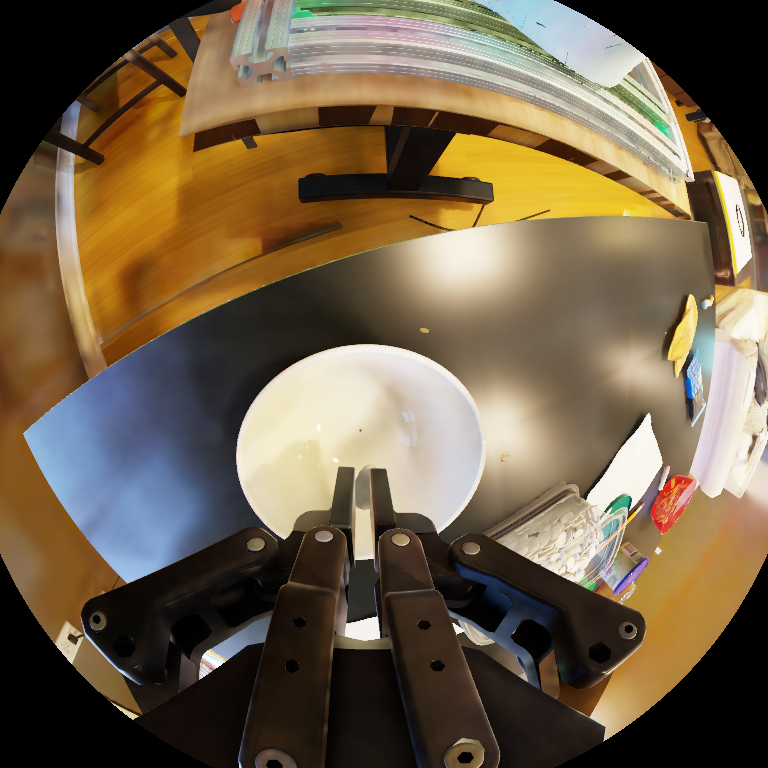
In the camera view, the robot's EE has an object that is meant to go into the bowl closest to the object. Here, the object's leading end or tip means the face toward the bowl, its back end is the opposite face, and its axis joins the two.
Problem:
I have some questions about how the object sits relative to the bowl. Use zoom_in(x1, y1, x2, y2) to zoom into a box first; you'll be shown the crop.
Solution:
zoom_in(220, 220, 620, 620)
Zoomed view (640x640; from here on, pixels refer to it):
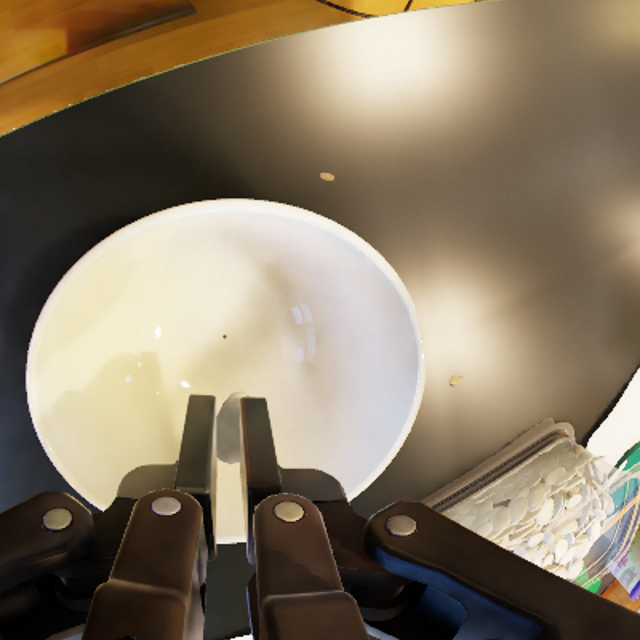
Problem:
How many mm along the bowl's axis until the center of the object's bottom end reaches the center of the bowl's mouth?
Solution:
6 mm
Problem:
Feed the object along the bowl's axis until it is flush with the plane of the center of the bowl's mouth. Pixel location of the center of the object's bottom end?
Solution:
[232, 414]
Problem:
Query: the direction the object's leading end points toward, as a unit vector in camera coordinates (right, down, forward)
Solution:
[-0.15, -0.01, 0.99]
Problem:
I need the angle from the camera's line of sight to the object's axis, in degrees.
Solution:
22 deg
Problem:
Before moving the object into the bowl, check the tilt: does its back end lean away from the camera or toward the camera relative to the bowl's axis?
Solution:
Toward
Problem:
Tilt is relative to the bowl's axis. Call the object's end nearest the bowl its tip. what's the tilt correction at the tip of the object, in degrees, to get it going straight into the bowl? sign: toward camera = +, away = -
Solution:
+16°
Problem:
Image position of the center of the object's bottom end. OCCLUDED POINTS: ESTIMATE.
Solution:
[234, 426]
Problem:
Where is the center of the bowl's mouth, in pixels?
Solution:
[234, 412]
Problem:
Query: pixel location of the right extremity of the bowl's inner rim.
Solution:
[419, 372]
